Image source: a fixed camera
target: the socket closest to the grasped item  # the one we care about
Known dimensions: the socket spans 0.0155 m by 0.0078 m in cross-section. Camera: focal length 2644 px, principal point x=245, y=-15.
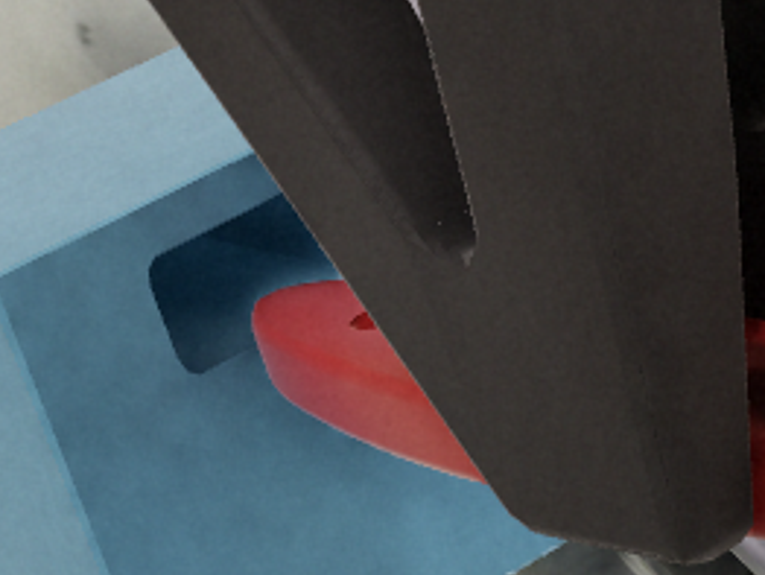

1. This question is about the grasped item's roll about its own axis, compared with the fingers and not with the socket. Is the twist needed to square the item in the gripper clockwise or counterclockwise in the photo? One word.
clockwise

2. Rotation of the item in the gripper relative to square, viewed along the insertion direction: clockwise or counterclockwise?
Counterclockwise

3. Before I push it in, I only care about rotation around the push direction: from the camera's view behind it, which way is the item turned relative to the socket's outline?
Clockwise

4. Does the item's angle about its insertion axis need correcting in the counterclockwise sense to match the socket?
Yes.

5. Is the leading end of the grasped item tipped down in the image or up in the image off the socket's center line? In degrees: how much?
1.8 degrees down
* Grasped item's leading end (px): x=278, y=329
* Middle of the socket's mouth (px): x=271, y=267
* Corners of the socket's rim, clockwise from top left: x=141, y=263, x=354, y=156, x=396, y=271, x=186, y=381
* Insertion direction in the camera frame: [-0.44, -0.01, 0.90]
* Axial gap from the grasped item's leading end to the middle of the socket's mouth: 2 mm
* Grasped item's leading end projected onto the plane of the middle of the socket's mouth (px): x=261, y=325
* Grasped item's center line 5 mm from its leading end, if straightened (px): x=317, y=340
